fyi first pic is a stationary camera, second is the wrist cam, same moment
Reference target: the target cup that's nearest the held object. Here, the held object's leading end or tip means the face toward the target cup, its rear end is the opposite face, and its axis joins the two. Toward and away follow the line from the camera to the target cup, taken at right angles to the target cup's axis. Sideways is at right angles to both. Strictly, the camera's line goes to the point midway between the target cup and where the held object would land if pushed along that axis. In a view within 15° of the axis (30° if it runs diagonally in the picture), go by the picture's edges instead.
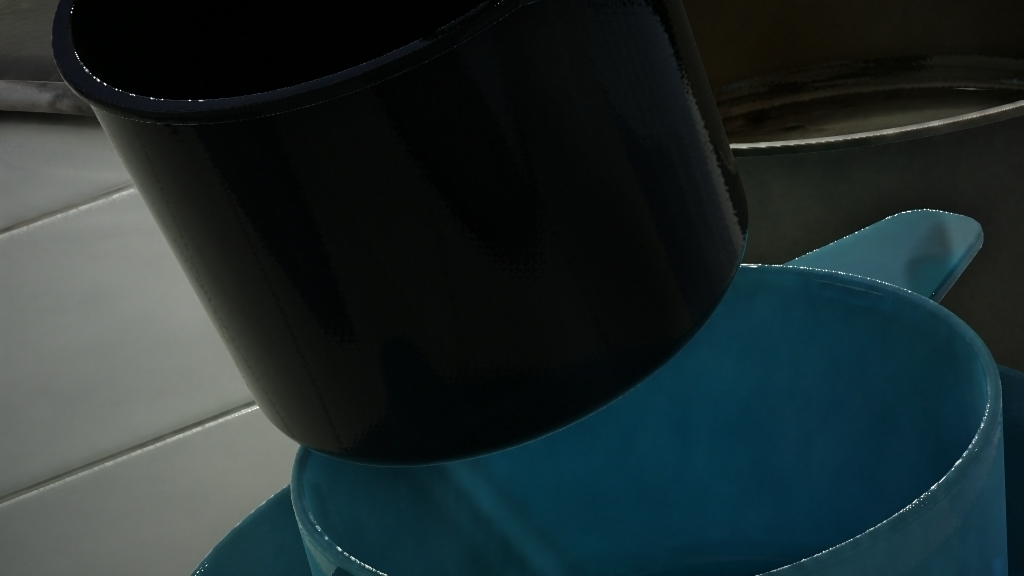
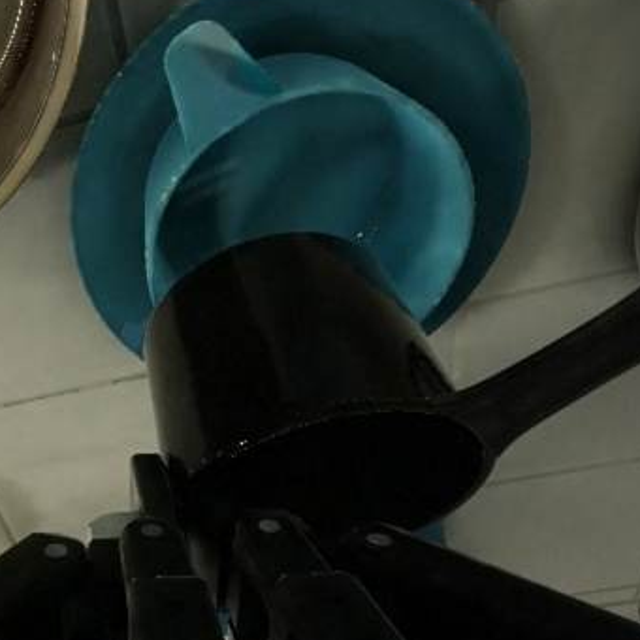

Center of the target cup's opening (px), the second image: [306, 257]
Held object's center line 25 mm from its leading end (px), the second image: [284, 389]
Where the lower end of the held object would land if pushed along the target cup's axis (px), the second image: [251, 297]
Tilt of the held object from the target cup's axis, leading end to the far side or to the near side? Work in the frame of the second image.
Near side
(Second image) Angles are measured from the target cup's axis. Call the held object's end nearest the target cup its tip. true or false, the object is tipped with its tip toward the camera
true
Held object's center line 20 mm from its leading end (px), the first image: [451, 185]
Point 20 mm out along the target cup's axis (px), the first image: [622, 287]
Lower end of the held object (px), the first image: [503, 303]
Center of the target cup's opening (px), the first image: [643, 422]
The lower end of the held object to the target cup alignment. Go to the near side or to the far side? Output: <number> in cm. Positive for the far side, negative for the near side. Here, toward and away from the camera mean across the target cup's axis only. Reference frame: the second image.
-0.5
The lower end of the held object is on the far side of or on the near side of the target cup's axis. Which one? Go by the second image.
Far side
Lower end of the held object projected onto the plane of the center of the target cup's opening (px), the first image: [521, 403]
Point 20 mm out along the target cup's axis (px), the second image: [323, 291]
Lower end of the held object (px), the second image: [261, 324]
